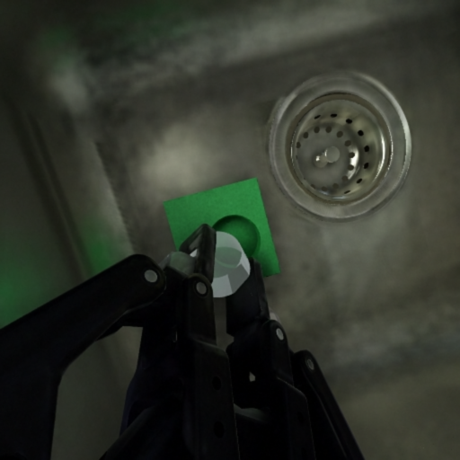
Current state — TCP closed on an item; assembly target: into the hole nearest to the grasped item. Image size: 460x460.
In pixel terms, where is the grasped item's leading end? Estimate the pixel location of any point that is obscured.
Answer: [215, 255]
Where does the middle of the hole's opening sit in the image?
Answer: [234, 241]
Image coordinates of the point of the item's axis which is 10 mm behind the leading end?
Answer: [218, 265]
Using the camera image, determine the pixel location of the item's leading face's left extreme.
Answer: [188, 257]
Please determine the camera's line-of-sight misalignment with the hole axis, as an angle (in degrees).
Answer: 8.6°
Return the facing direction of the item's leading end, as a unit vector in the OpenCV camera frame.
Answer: [-0.21, -0.41, 0.89]
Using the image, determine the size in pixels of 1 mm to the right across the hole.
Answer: 1.6
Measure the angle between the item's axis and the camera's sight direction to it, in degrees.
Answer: 31.5°
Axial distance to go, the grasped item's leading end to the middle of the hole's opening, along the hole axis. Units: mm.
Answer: Hard to tell when looking along the axis: probably 11 to 28 mm. A look from the side would settle it.
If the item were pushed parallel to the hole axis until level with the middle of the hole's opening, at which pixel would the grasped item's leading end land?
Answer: [214, 250]
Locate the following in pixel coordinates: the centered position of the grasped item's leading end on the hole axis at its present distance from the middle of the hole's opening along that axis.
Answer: [237, 245]
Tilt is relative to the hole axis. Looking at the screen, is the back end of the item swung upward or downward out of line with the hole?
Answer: downward
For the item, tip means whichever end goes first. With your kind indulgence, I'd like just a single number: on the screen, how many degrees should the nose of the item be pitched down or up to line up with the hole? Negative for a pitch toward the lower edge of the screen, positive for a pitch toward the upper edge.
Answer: -20.5°
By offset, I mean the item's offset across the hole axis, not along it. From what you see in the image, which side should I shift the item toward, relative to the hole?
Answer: The right
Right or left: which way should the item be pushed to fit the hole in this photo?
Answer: It should be pushed to the right.
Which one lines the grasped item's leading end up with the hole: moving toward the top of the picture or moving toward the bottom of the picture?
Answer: up
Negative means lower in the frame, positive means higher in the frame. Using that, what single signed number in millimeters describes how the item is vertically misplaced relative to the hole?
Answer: -5.6 mm
